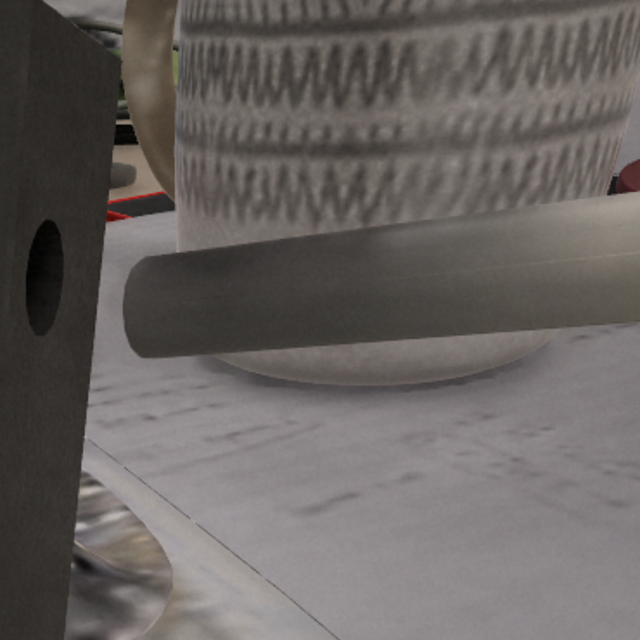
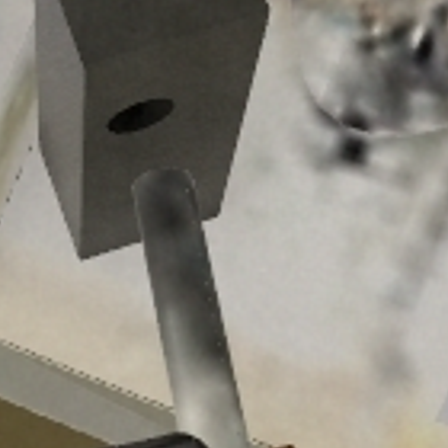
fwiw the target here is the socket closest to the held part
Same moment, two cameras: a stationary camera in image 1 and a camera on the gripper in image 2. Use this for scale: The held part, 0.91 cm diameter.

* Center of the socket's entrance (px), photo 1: [45, 278]
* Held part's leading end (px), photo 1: [140, 309]
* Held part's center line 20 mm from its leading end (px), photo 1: [366, 286]
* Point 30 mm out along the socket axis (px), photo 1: [382, 287]
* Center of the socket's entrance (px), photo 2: [141, 116]
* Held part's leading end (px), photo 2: [161, 179]
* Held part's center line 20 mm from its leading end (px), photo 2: [186, 304]
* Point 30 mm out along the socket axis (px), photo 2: [213, 302]
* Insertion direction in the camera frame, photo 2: [-0.37, -0.81, 0.45]
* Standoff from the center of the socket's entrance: 9.5 mm
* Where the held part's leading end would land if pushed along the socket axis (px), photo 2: [140, 122]
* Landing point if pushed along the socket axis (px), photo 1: [42, 306]
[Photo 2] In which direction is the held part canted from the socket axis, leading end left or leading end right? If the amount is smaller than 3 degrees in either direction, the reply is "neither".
Right
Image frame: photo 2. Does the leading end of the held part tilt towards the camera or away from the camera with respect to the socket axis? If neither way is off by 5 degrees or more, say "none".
Away
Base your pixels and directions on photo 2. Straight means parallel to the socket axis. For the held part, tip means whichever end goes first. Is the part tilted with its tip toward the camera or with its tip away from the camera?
It's tilted 9° with its tip away from the camera.
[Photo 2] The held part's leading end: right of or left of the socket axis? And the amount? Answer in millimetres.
Left, 0.5 mm
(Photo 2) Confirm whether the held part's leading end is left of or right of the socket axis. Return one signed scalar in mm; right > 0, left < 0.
-0.5
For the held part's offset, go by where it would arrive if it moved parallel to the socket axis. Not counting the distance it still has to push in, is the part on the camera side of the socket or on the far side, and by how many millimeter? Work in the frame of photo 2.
On the far side, 2.4 mm.
